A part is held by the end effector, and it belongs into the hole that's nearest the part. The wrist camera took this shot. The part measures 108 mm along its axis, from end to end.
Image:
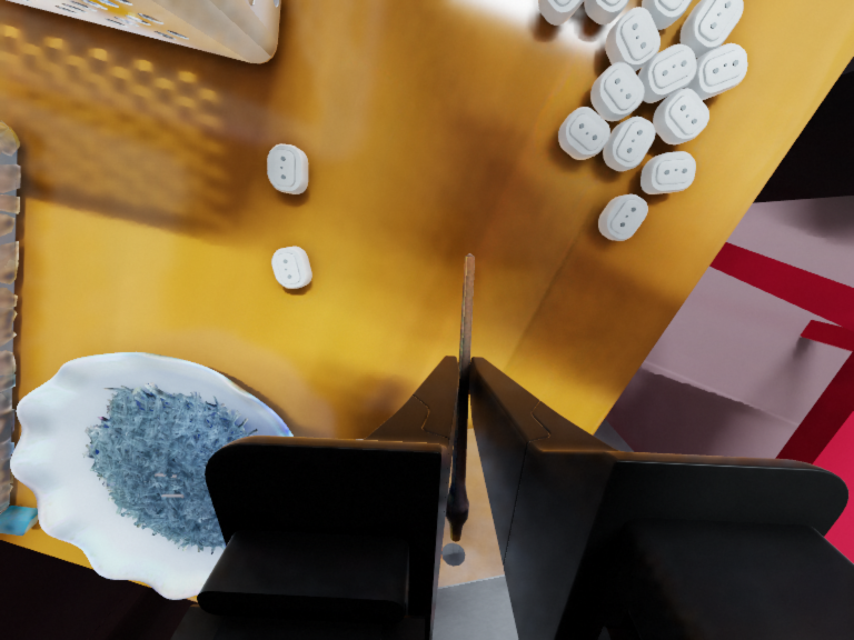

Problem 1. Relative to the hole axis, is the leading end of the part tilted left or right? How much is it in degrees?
1.1 degrees right
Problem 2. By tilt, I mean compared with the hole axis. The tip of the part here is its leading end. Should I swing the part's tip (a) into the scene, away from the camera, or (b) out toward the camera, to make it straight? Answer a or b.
a
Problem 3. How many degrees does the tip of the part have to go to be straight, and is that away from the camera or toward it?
4.4°, away from the camera
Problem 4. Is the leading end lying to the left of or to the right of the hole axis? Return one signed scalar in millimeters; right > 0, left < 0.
0
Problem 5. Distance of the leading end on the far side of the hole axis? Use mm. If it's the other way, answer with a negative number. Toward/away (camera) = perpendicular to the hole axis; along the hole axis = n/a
-2
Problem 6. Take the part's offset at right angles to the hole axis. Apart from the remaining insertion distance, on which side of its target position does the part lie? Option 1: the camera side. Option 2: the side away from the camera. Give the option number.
1
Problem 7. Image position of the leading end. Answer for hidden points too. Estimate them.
[455, 537]
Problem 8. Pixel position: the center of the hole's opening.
[453, 554]
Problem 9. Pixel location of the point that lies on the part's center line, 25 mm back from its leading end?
[458, 480]
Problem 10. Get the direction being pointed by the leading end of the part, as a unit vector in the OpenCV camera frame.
[-0.03, 0.98, 0.20]
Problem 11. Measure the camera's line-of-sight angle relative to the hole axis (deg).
37.8
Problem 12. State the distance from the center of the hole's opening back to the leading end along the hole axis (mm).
12
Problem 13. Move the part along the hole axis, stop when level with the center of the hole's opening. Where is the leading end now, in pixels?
[453, 559]
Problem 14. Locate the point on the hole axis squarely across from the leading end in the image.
[455, 532]
